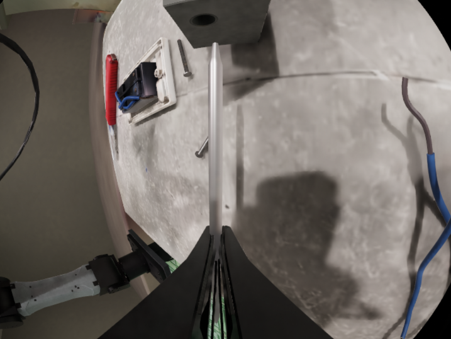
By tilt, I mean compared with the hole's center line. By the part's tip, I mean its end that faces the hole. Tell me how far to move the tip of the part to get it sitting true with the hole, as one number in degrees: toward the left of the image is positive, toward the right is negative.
5°
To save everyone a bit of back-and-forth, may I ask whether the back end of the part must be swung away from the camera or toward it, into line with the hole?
Away
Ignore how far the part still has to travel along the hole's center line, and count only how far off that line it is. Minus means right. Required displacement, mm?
4 mm
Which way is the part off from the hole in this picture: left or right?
right
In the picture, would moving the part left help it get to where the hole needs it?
Yes
